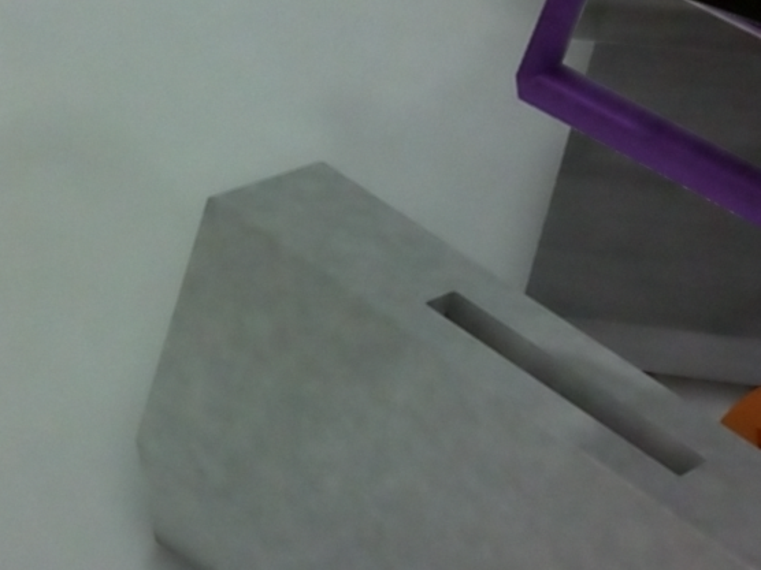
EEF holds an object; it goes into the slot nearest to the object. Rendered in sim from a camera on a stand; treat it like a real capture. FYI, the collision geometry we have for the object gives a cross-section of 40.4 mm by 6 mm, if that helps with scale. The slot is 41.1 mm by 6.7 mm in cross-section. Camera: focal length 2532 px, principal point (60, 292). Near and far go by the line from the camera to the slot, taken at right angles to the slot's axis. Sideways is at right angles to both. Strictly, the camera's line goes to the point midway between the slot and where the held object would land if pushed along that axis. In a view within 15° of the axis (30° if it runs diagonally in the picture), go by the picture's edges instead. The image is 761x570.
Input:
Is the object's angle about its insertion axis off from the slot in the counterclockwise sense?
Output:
Yes.
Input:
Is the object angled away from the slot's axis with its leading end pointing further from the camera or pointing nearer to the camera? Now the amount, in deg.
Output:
0 degrees
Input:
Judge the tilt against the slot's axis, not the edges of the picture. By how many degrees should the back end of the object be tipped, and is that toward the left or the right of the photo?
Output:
2°, toward the left.
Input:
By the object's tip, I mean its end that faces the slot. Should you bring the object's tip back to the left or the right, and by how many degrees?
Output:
The right, 2°
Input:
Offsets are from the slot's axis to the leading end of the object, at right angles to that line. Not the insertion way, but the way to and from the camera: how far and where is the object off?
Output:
6.1 mm too close to the camera
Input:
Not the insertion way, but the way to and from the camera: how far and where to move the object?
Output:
6.1 mm farther from the camera
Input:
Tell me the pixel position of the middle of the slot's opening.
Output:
(562, 380)
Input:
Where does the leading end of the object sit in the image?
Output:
(664, 169)
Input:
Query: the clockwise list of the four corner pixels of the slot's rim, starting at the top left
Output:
(423, 303), (454, 290), (708, 461), (679, 476)
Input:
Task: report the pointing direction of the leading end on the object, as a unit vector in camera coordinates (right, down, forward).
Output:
[-0.25, 0.81, 0.53]
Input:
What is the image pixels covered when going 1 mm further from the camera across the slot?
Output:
3.9
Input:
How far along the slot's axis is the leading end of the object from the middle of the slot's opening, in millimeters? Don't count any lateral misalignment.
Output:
35.1 mm
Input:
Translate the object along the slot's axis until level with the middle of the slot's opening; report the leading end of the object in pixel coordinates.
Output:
(566, 407)
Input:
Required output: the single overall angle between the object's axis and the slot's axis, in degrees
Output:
2 degrees
